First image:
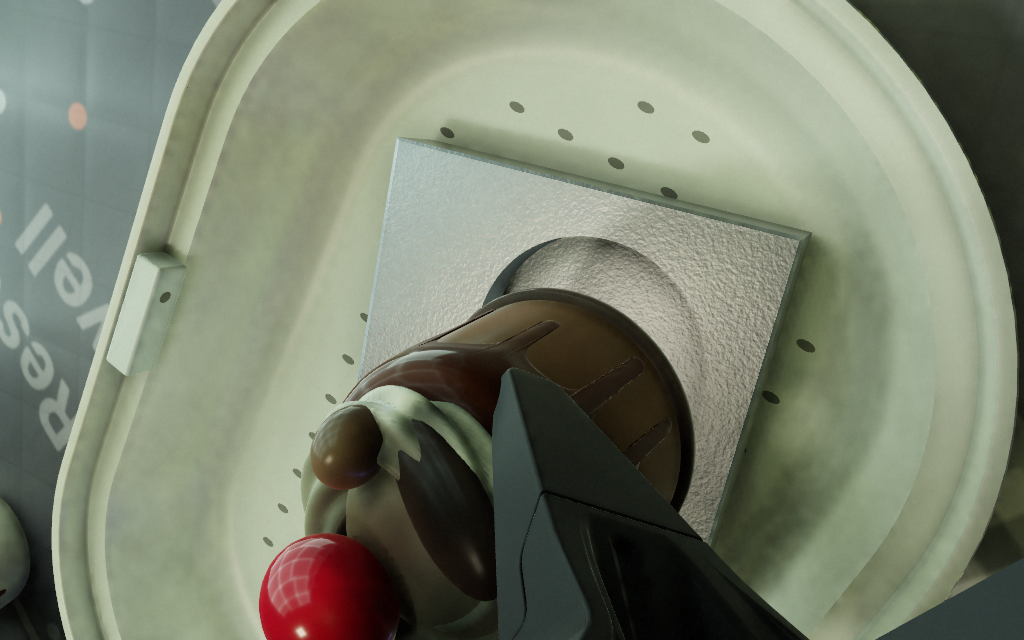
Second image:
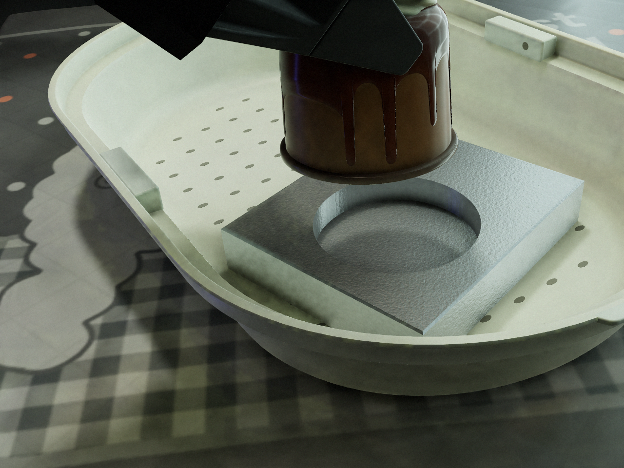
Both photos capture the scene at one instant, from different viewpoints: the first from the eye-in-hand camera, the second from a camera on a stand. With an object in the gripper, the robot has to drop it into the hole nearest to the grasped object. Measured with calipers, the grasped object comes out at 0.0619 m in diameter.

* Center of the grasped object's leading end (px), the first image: (560, 425)
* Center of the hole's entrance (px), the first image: (583, 358)
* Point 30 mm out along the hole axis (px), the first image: (538, 385)
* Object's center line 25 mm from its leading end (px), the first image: (500, 467)
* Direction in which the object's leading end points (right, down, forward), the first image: [0.51, -0.21, 0.83]
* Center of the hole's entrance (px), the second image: (395, 220)
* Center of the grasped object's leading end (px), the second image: (368, 147)
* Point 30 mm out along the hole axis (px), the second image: (395, 153)
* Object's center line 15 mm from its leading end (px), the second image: (366, 107)
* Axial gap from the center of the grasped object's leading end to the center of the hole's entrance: 34.6 mm
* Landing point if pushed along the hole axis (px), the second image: (370, 226)
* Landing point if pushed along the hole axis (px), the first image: (609, 388)
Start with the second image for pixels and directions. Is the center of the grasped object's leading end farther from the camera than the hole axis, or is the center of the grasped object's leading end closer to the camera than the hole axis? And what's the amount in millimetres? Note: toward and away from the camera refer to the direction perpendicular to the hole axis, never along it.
3.4 mm closer
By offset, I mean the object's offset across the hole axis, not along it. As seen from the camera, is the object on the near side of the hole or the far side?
near
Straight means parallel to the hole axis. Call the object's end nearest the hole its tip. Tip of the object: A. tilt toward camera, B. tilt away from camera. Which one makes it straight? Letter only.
B
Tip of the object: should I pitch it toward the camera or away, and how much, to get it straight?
Away, 7°
